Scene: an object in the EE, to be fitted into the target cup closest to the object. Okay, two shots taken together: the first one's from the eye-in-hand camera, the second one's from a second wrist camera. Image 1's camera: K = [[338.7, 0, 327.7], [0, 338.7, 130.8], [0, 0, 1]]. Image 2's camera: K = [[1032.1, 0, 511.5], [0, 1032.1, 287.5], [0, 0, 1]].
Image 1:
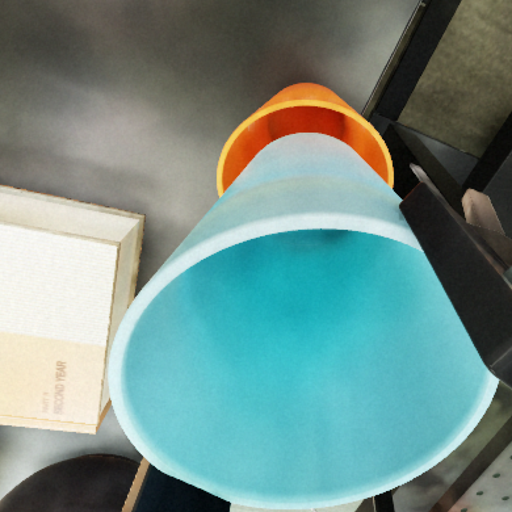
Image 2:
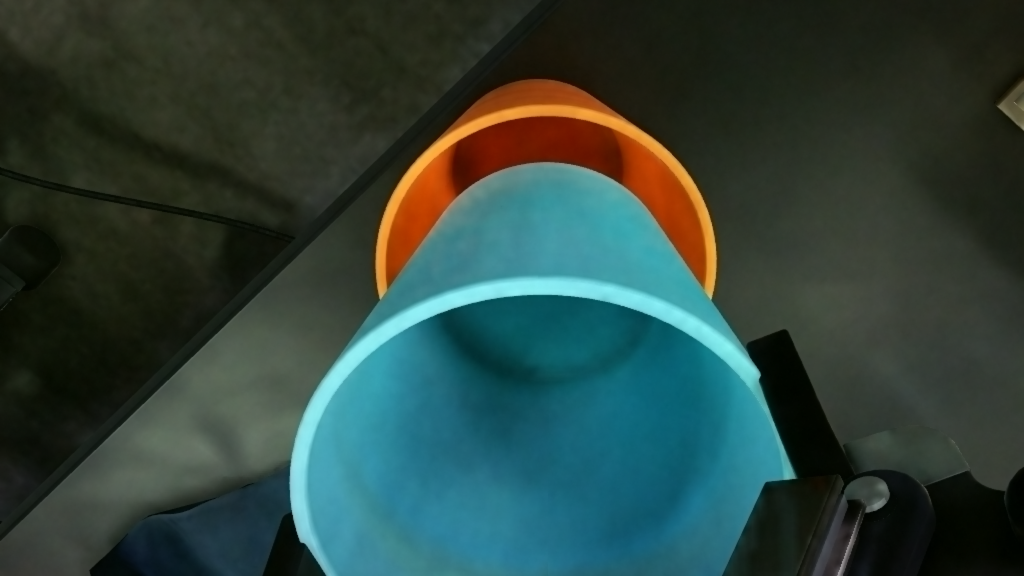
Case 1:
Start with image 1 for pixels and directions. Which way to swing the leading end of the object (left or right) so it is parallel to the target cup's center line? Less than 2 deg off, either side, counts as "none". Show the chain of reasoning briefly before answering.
Leading end at (307, 192)
50 mm back along its center line: (310, 271)
If it were straight, that would be at (307, 279)
The difference has a component of 2.8 px right
At about 3.37 px/mm, that's 2.8 / 3.37 = 0.8 mm
Its rear end leans asin(0.8 / 50) = 1° that way, so its leading end points left
Answer: none
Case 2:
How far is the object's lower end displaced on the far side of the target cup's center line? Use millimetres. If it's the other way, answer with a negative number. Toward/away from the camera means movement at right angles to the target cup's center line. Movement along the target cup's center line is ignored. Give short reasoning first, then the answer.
Image 1: leading end at (307, 192), target cup at (306, 185)
Image 2: leading end at (546, 276), target cup at (546, 273)
Let g be the gap along the axis, d the offset away from image 1's camera, and s the offset to the right in image 1
s ≈ 0.4 mm
In image 1 it looks 3.0 mm out along the axis: 0.49 g + 0.87 d = 3.0
In image 2 it looks 0.8 mm out along the axis: 0.39 g - 0.82 d - 0.43 s = 0.8
Solving: g = 4.5 mm, d = 0.9 mm
Answer: 0.9
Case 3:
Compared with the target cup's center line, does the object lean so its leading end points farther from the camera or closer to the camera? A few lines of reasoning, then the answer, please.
If it were straight, the object would be seen about 31° from end-on
It's seen about 28° from end-on
Its rear end leans 31 - 28 = 3° closer to the camera, so its leading end points farther from the camera
Answer: Farther
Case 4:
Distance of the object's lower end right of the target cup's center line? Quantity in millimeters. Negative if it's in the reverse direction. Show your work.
Leading end at (307, 192), target cup at (306, 185)
Gap along the axis ≈ 4.4 mm
Pushed straight in, it lands at (307, 186)
Its miss has a component of 1.0 px right
Scale that way ≈ 2.24 px/mm
Offset = 1.0 / 2.24 = 0.4 mm
Answer: 0.4
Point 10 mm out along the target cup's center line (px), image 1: (306, 197)
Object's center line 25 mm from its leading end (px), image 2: (545, 328)
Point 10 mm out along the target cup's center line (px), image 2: (547, 290)
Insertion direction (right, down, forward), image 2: [0.00, -0.40, 0.92]
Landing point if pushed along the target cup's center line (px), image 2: (546, 269)
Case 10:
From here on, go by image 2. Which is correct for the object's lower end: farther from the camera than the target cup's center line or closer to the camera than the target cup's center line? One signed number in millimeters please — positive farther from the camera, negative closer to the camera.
-1.0
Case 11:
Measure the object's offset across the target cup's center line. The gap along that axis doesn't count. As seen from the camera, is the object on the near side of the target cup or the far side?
near
